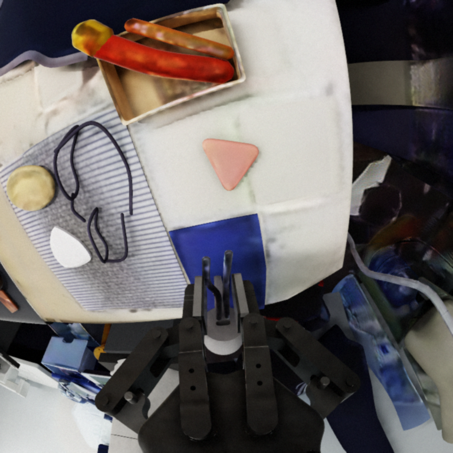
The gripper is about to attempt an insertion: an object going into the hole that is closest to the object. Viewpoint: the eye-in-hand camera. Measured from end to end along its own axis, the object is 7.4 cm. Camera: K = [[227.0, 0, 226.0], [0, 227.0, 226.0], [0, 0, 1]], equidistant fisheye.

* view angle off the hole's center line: 33.5°
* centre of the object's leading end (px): [223, 318]
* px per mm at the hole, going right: 1.2
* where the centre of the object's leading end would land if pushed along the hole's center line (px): [223, 320]
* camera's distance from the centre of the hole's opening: 19.9 cm
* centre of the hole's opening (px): [223, 322]

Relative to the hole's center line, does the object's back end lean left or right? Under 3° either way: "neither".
neither
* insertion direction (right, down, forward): [-0.01, 0.85, 0.53]
